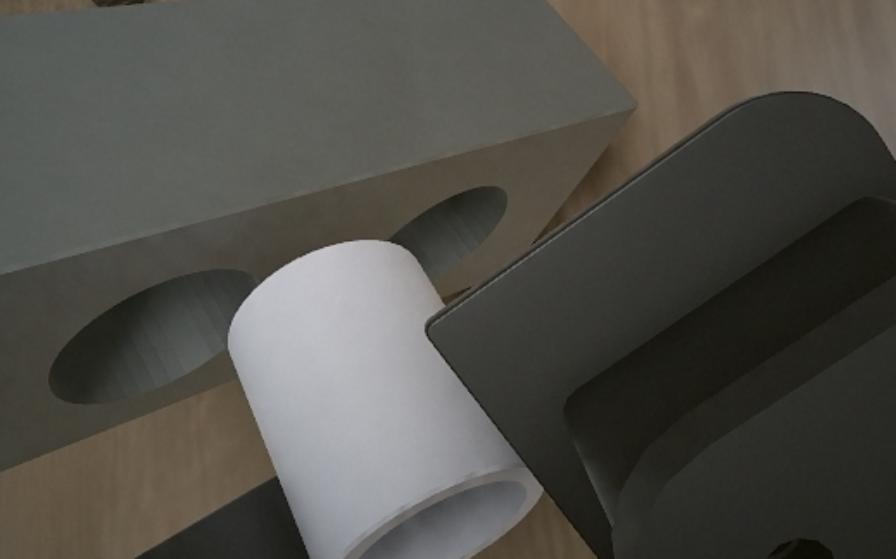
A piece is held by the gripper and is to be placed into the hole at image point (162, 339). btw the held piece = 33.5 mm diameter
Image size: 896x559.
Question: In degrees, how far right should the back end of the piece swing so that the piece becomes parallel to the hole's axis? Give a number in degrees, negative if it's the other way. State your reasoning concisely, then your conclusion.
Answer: Leading end at (327, 312)
30 mm back along its center line: (406, 469)
If it were straight, that would be at (427, 471)
The difference has a component of 21.5 px left
At about 6.9 px/mm, that's 21.5 / 6.9 = 3.1 mm
Its back end leans asin(3.1 / 30) = 6° that way, so its leading end points right
Answer: 6
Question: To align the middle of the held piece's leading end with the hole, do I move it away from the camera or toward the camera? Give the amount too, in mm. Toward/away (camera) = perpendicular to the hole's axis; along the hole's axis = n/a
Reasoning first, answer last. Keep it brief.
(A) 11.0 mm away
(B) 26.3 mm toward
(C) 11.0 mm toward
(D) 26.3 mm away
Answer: Leading end at (327, 312), hole at (162, 339)
Gap along the axis ≈ 15.2 mm
Pushed straight in, it lands at (283, 240)
Its miss has a component of 27.9 px toward the camera
Scale that way ≈ 2.53 px/mm
Offset = 27.9 / 2.53 = 11.0 mm
Answer: A
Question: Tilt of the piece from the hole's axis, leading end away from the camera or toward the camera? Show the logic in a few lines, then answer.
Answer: If it were straight, the piece would be seen about 69° from end-on
It's seen about 57° from end-on
Its back end leans 69 - 57 = 12° toward the camera, so its leading end points away from the camera
Answer: Away
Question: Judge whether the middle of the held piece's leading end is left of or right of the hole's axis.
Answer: Right
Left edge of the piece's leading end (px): (231, 357)
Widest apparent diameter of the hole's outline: 235 px
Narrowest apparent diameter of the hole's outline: 94 px
